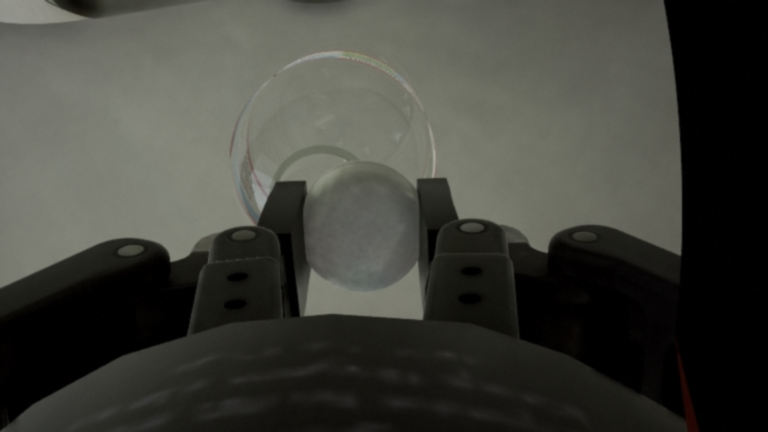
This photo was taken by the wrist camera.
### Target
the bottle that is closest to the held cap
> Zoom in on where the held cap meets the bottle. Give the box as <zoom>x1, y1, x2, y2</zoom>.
<zoom>250, 20, 570, 340</zoom>
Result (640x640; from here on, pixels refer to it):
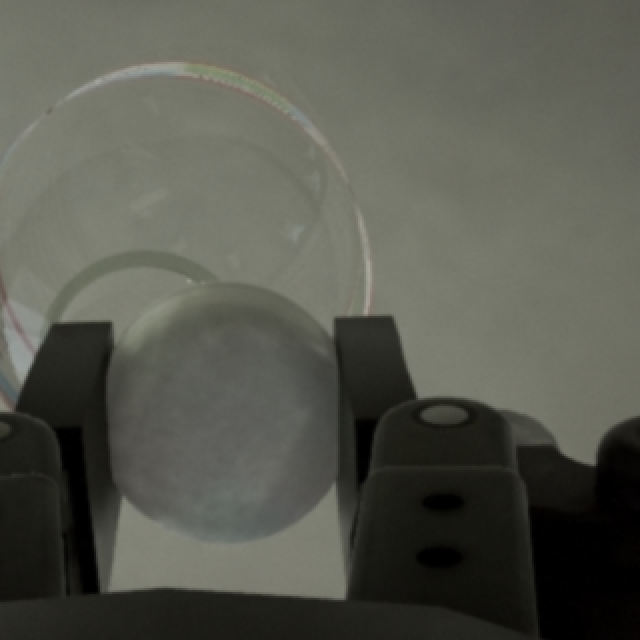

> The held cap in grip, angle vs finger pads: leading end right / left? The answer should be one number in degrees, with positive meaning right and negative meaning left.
1

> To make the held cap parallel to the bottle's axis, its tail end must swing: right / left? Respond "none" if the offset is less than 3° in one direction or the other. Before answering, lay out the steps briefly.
Leading end at (226, 400)
10 mm back along its center line: (223, 426)
If it were straight, that would be at (224, 424)
The difference has a component of 0.3 px left
At about 9.15 px/mm, that's 0.3 / 9.15 = 0.0 mm
Its tail end leans asin(0.0 / 10) = 0° that way
Final answer: none

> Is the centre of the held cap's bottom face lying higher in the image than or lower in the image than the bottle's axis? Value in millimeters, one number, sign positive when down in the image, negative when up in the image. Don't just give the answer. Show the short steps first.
Leading end at (226, 400), bottle at (140, 378)
Gap along the axis ≈ 11.8 mm
Pushed straight on, it lands at (227, 374)
Its miss has a component of 4.1 px up in the image
Scale that way ≈ 7.92 px/mm
Offset = 4.1 / 7.92 = 0.5 mm
Final answer: -0.5

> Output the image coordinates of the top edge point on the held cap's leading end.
(225, 279)

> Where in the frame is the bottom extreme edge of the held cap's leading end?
(226, 516)

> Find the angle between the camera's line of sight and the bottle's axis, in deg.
15

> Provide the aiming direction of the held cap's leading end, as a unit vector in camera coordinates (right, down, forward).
[0.00, -0.28, 0.96]

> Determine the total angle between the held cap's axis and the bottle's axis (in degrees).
1
